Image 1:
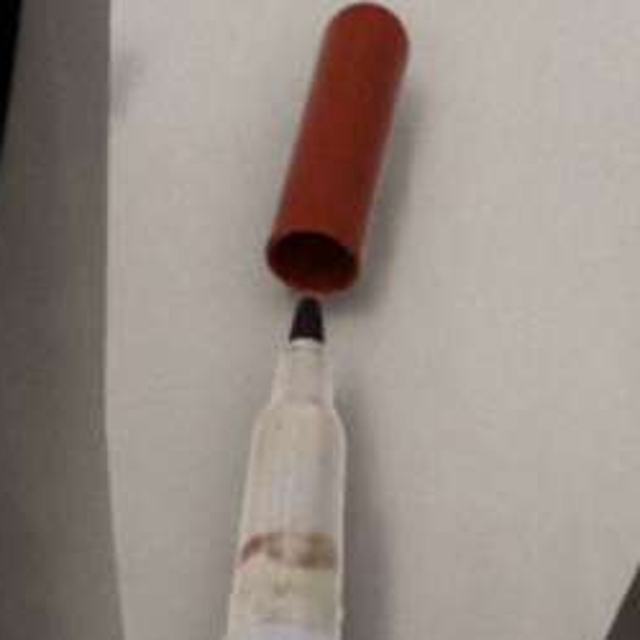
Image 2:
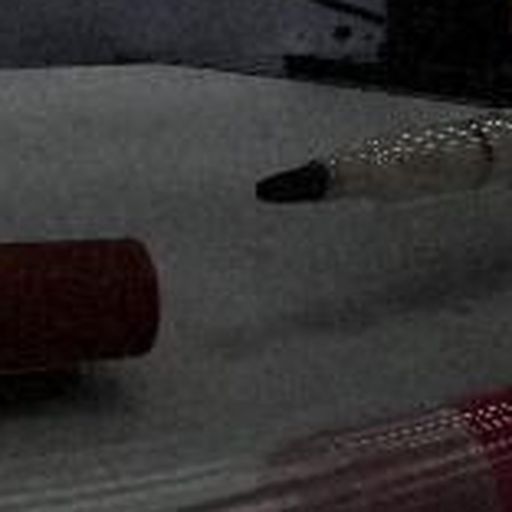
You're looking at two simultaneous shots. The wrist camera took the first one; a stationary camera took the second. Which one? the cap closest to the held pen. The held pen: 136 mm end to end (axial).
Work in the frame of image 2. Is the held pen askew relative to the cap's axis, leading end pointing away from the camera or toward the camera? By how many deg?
Toward, 5.9°

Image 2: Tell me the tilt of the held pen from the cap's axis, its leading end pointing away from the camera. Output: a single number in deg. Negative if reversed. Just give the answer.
-5.9

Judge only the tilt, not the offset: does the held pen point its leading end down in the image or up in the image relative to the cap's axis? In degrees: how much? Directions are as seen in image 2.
Down, 5.0°

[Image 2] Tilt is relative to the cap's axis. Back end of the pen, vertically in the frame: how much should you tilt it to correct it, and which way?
5.0°, down

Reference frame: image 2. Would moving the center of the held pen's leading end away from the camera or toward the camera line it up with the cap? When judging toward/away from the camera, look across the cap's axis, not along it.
Away
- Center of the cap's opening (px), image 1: [311, 262]
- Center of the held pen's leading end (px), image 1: [309, 297]
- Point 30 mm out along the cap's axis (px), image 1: [252, 501]
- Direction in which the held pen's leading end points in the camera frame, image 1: [0.08, -0.55, 0.83]
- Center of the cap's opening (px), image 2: [138, 296]
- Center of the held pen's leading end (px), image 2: [257, 192]
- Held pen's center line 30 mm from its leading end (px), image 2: [463, 157]
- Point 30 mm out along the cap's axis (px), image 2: [401, 267]
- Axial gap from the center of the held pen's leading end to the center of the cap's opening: 12.4 mm
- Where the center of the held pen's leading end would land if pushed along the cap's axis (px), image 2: [135, 199]
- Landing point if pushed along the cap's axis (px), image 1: [331, 210]
